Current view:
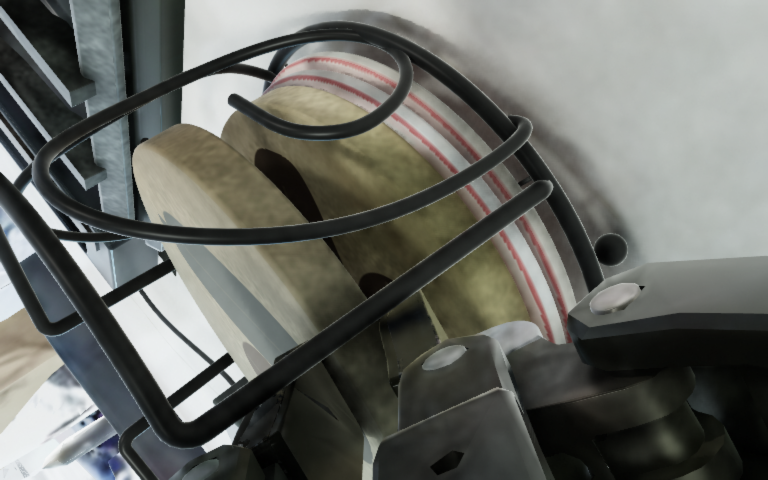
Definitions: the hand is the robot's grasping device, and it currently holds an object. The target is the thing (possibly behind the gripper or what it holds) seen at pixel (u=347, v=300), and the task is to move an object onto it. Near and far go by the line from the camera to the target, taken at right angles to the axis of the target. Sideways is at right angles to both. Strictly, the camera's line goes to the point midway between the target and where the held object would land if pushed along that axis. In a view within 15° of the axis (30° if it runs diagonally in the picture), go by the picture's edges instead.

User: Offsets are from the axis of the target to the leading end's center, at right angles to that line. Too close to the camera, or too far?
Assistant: Too close.

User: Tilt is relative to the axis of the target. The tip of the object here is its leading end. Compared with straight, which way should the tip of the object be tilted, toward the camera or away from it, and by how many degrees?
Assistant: Away from the camera, 5°

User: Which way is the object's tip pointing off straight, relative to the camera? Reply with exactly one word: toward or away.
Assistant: toward

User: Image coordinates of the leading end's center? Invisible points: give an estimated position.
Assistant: (299, 323)

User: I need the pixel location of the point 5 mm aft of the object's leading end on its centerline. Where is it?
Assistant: (280, 336)

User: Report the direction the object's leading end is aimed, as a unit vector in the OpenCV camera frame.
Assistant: [0.76, -0.53, 0.37]

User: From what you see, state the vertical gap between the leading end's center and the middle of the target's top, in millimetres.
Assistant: 13.8 mm

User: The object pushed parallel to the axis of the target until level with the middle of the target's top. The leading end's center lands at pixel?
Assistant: (345, 288)

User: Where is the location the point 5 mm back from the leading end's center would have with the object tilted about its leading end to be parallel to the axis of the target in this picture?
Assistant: (281, 336)
